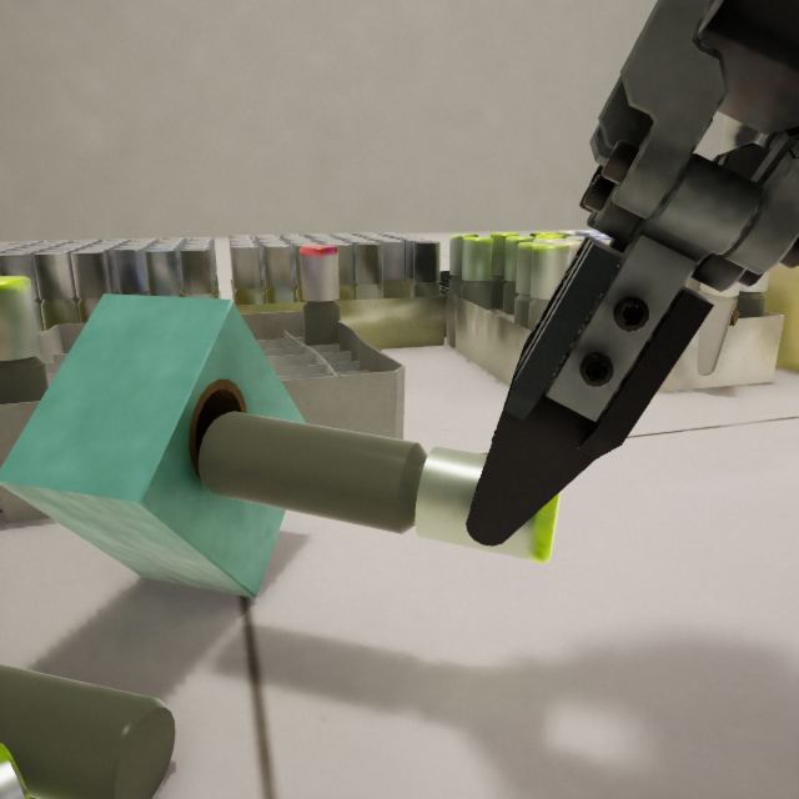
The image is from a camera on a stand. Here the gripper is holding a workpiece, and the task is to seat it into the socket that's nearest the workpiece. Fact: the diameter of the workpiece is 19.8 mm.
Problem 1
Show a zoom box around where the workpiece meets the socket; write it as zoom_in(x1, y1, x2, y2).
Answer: zoom_in(140, 270, 550, 680)
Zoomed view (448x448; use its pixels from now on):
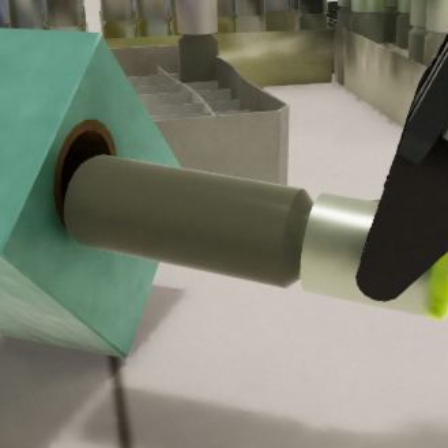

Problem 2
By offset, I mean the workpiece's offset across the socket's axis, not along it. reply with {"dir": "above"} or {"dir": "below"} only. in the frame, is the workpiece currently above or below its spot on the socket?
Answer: {"dir": "below"}

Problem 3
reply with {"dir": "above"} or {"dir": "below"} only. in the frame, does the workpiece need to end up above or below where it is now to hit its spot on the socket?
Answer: {"dir": "above"}

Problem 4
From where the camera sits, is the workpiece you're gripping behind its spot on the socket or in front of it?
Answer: In front

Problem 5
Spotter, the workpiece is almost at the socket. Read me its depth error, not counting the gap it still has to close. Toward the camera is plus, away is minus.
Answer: +2.6 mm

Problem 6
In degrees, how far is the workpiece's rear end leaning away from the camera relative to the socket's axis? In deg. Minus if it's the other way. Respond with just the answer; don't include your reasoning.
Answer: 1.1

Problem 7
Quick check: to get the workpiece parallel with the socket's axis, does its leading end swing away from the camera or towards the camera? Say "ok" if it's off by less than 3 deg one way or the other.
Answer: ok

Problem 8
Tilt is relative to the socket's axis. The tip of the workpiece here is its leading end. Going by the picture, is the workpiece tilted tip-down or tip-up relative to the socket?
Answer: tip-up

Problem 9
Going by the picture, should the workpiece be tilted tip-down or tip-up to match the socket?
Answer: tip-down
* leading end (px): (87, 199)
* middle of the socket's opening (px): (87, 177)
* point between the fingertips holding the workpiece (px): (374, 277)
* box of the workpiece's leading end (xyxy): [61, 154, 110, 243]
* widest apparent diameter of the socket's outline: 94 px
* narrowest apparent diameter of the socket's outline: 50 px
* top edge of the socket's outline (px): (94, 130)
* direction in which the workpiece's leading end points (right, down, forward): [-0.95, -0.14, 0.28]
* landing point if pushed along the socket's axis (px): (78, 197)
